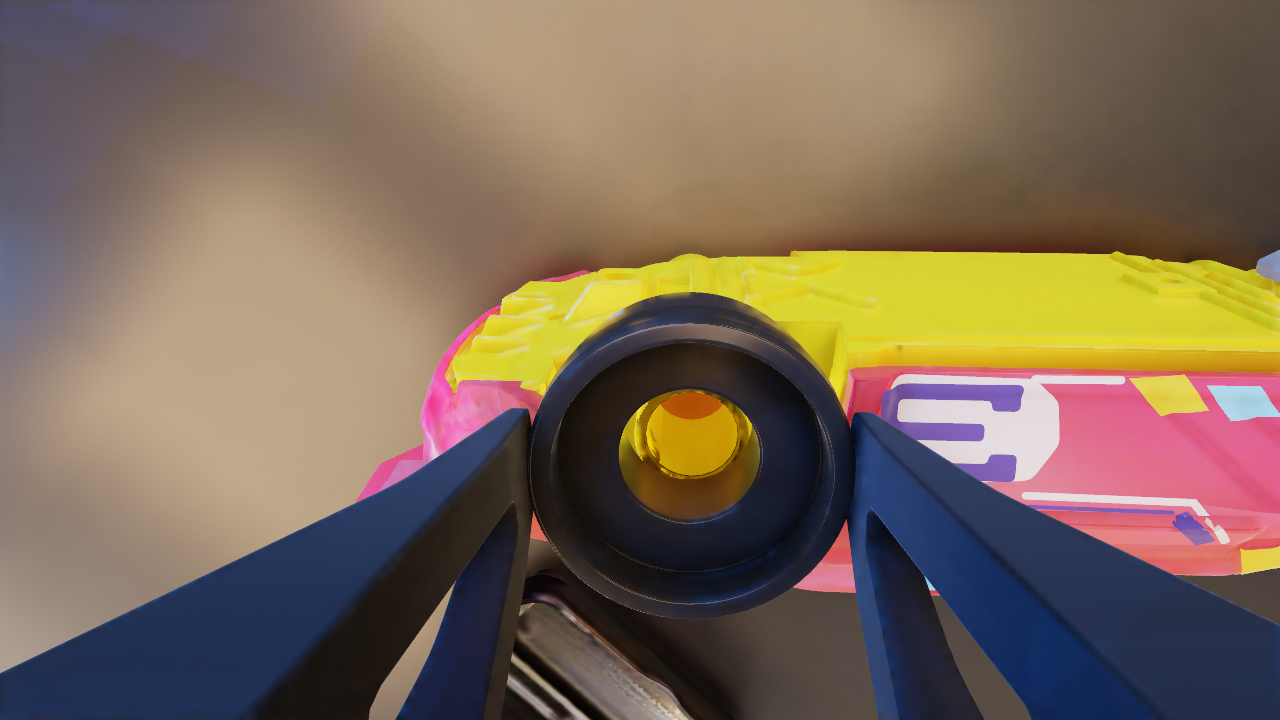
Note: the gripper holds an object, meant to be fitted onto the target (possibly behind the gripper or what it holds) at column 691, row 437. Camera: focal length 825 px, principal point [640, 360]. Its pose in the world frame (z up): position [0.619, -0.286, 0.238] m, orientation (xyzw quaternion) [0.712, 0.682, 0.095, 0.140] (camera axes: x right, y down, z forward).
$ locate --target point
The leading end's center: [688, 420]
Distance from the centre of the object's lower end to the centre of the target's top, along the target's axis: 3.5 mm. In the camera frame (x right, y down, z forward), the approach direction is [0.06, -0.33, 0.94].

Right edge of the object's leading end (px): [822, 420]
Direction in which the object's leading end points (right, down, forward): [0.05, -0.29, 0.95]
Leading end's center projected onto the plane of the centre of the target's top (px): [688, 412]
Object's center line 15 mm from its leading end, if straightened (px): [688, 459]

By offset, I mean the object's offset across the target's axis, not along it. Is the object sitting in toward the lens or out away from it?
in

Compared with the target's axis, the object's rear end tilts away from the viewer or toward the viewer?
Toward

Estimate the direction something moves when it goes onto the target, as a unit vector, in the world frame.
[0.00, 0.00, -1.00]

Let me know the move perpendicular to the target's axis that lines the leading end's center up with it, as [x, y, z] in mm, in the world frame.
[4.7, 0.4, 0.0]

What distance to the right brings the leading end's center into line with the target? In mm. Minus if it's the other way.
0.6

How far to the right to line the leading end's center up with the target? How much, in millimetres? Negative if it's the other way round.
0.6
